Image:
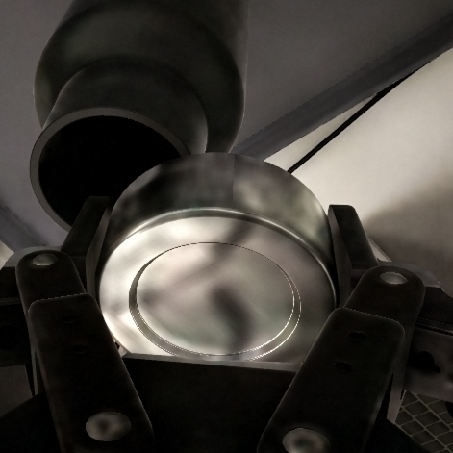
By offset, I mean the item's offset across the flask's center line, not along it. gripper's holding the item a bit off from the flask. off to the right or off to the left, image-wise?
to the right
